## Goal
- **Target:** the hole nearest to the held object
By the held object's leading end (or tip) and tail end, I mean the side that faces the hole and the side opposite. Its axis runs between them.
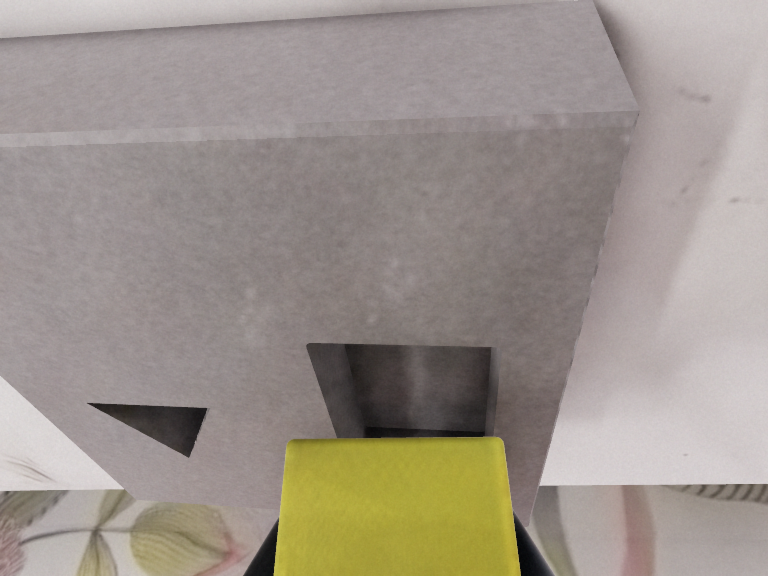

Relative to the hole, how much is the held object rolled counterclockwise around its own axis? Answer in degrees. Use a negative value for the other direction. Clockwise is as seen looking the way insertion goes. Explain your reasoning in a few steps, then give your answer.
Across its leading end, its midline runs from (313, 488) to (477, 486)
Matched to the hole, that would run from (314, 490) to (478, 485)
So it's rolled about 5° clockwise
Answer: -5
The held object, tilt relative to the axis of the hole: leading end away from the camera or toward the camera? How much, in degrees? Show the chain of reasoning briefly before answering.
If it were straight, the held object would be seen about 68° from end-on
It's seen about 77° from end-on
Its tail end leans 77 - 68 = 9° away from the camera, so its leading end points toward the camera
Answer: toward, 9°
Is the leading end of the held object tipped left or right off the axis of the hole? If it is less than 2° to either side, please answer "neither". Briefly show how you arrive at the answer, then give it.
Leading end at (395, 487)
10 mm back along its center line: (396, 548)
If it were straight, that would be at (389, 546)
The difference has a component of 6.3 px right
At about 5.92 px/mm, that's 6.3 / 5.92 = 1.1 mm
Its tail end leans asin(1.1 / 10) = 6° that way, so its leading end points left
Answer: left
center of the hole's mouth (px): (412, 436)
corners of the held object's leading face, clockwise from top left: (285, 436), (504, 434), (461, 518), (329, 519)
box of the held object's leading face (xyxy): [285, 434, 504, 519]
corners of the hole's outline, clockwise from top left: (304, 342), (502, 347), (486, 501), (355, 492)
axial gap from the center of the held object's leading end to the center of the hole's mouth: 10.3 mm
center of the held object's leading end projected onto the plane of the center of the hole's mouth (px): (399, 435)
